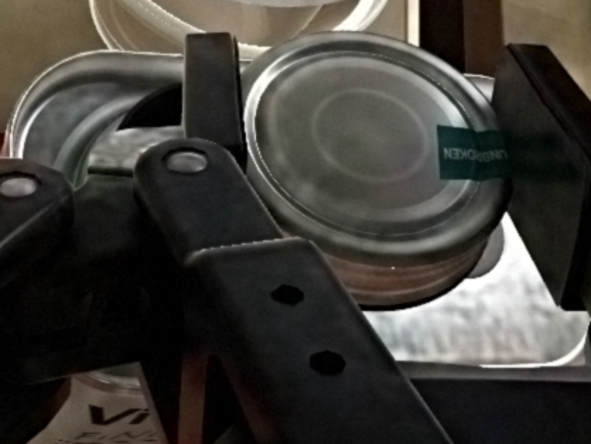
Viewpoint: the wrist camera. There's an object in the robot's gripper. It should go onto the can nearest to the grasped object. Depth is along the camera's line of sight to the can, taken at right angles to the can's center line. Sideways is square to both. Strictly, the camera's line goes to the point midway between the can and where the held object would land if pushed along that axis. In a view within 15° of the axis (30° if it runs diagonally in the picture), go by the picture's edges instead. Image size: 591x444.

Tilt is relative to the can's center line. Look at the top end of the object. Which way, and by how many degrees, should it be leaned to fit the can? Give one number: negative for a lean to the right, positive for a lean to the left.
-16°

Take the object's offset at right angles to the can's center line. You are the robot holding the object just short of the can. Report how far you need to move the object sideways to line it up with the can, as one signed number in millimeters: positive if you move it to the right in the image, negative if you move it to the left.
-15.6 mm

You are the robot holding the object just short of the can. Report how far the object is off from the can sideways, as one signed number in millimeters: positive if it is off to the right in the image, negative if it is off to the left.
+15.6 mm
